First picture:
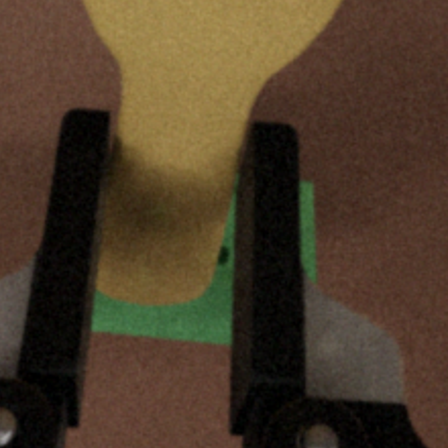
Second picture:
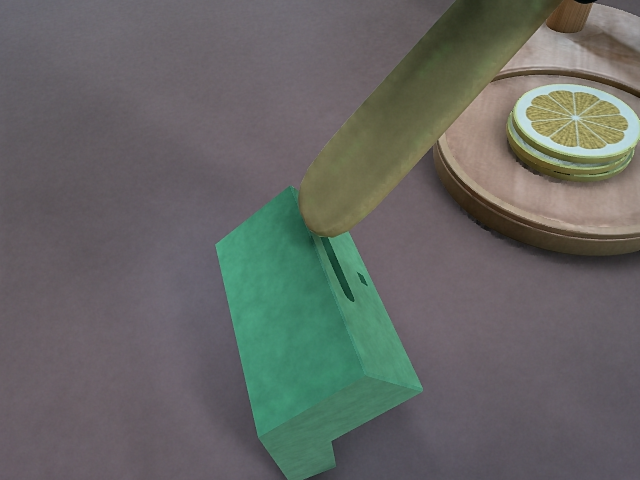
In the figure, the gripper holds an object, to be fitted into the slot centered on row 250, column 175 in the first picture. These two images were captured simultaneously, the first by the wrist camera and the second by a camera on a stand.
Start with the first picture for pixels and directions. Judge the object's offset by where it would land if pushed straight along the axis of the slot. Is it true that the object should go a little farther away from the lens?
Yes
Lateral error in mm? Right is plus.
-2.6 mm
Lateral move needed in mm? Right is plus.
2.6 mm
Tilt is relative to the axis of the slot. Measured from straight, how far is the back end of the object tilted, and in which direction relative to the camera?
11°, toward the camera
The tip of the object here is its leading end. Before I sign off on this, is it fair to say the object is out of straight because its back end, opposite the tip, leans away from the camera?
No
